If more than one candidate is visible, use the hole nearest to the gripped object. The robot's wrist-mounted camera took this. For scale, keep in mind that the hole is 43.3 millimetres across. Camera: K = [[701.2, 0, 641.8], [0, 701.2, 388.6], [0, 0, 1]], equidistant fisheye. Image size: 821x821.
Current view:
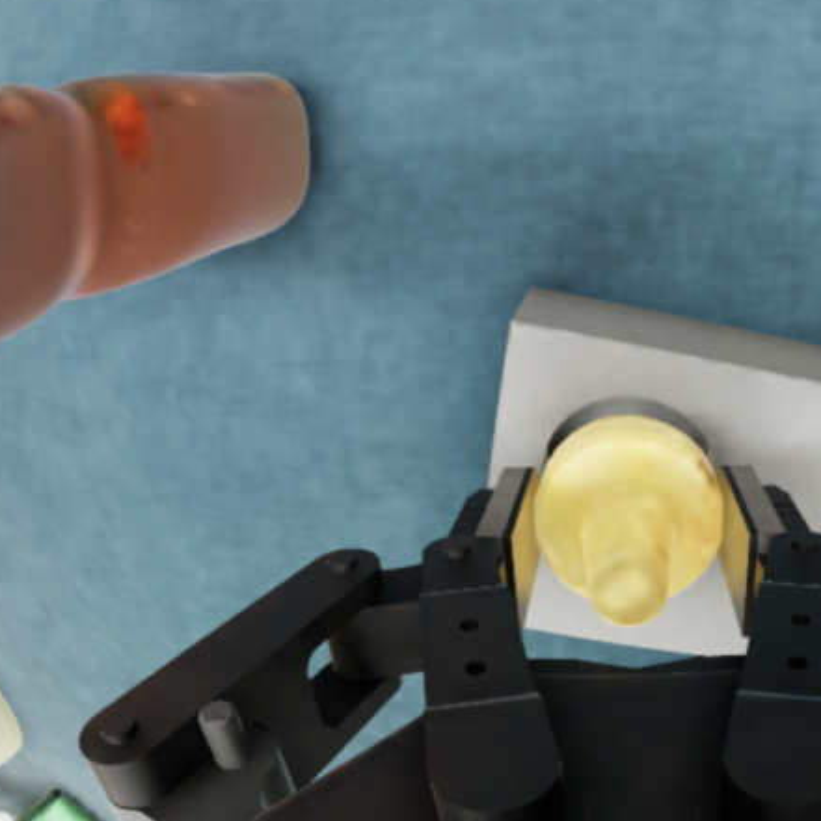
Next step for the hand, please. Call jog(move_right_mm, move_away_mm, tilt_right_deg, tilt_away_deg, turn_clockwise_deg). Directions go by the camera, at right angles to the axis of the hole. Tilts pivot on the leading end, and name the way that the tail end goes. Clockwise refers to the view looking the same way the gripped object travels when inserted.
jog(-0.4, -0.1, 0, 11, 0)
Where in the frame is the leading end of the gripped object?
(628, 501)
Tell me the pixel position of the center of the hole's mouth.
(627, 477)
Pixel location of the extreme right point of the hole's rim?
(714, 478)
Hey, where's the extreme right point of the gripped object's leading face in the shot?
(717, 501)
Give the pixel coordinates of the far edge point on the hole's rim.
(626, 550)
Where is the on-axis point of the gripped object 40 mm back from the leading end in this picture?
(629, 575)
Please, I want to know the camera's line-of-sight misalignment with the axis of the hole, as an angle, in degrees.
29°
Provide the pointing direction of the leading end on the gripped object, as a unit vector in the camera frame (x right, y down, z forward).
[-0.02, -0.18, 0.98]
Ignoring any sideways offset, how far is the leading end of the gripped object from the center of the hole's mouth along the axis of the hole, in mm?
11.3 mm
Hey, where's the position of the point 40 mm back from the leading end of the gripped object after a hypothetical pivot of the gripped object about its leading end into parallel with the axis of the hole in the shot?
(627, 610)
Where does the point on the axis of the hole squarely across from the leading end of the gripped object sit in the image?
(626, 500)
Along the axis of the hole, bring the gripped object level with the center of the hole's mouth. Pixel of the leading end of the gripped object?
(628, 478)
